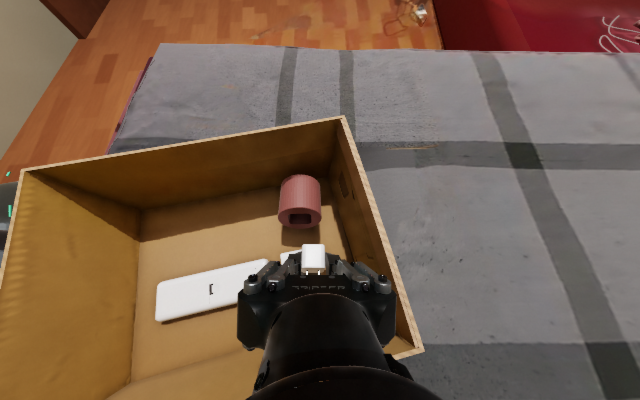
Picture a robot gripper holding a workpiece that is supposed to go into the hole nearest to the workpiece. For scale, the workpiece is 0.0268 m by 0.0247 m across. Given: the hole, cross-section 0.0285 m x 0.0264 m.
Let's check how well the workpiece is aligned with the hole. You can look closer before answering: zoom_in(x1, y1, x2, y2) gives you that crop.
zoom_in(230, 190, 340, 300)
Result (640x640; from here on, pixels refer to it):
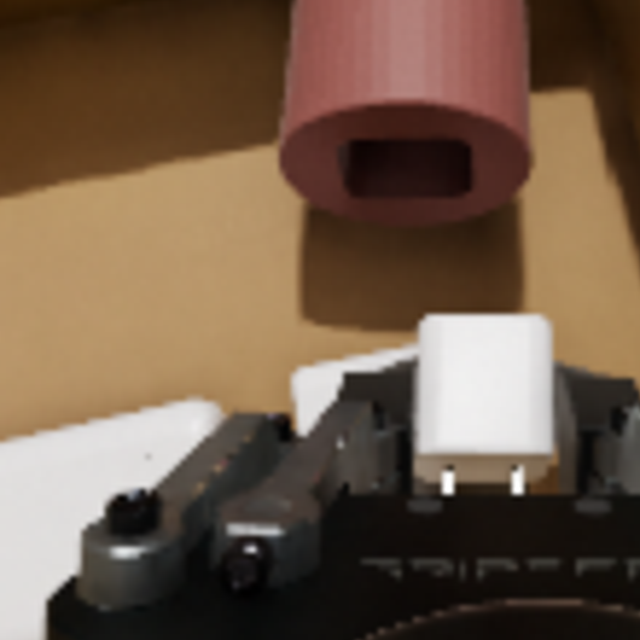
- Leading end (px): (483, 331)
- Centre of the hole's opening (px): (406, 169)
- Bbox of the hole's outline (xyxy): [332, 136, 474, 200]
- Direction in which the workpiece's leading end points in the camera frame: [-0.01, -0.84, 0.55]
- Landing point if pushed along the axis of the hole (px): (480, 192)
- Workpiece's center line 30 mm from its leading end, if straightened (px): (485, 481)

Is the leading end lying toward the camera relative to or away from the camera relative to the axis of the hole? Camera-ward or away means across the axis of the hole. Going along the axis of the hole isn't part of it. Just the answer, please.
Away

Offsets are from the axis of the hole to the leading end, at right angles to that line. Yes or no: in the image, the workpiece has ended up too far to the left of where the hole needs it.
No

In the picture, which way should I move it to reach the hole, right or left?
left

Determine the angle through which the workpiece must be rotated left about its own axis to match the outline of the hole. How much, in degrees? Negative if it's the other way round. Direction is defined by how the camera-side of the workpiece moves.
4.2

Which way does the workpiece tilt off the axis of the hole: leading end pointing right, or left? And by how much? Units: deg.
Right, 1.2°
